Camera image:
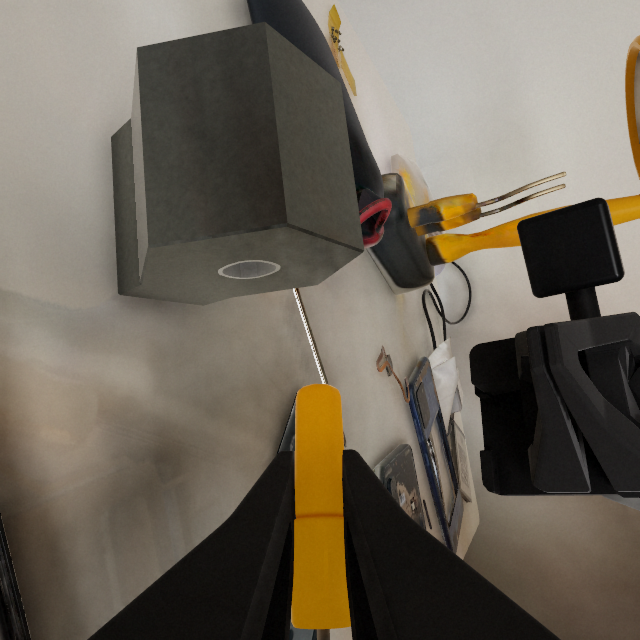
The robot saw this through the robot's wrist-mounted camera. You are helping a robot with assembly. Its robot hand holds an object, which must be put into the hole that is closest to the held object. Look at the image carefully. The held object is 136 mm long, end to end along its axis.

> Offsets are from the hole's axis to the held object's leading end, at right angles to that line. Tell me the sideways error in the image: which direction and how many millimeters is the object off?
Right, 14.4 mm
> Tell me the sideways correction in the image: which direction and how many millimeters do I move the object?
Left, 14.4 mm
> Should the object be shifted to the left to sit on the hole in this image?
Yes
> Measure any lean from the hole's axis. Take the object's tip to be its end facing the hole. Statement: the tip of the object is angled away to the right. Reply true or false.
true
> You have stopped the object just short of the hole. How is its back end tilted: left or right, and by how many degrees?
Left, 6°
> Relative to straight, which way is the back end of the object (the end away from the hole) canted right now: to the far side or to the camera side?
Camera side
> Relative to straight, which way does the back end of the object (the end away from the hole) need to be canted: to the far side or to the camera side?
Far side
